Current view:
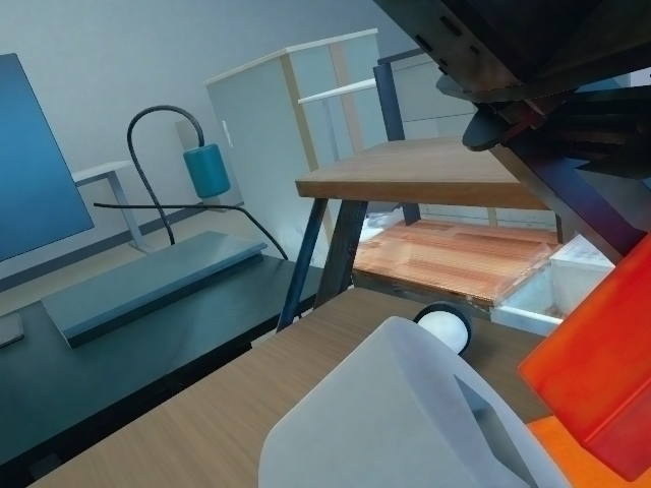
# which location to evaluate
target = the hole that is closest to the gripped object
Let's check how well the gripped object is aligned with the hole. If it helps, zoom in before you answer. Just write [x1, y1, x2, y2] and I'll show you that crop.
[291, 128, 651, 488]
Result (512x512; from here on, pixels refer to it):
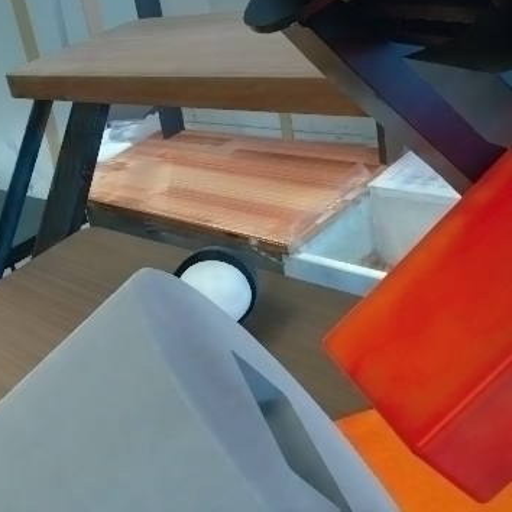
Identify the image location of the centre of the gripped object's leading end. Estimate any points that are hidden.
(390, 416)
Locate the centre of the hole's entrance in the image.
(287, 426)
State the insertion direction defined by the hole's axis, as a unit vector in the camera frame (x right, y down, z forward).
[-0.67, 0.70, 0.22]
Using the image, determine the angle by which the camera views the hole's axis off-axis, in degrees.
77 deg
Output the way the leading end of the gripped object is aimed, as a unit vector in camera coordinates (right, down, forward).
[-0.62, 0.76, 0.18]
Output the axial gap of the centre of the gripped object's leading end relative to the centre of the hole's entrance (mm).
18 mm
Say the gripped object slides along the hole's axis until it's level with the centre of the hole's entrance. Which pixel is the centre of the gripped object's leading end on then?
(300, 486)
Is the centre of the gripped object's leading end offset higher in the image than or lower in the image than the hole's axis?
lower
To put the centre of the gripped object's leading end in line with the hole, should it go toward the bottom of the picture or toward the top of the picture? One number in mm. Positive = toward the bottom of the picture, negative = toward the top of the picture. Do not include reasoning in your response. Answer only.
-8
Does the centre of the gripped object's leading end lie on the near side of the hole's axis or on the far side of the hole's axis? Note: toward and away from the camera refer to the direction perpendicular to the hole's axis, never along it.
near side
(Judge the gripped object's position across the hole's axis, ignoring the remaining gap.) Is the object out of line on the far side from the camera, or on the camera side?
On the camera side, 20 mm.
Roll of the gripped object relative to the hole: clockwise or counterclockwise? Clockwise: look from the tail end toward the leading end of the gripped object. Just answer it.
clockwise
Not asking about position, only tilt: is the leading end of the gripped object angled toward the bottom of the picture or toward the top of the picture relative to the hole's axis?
down
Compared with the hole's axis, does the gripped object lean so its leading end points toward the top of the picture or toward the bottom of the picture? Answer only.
down
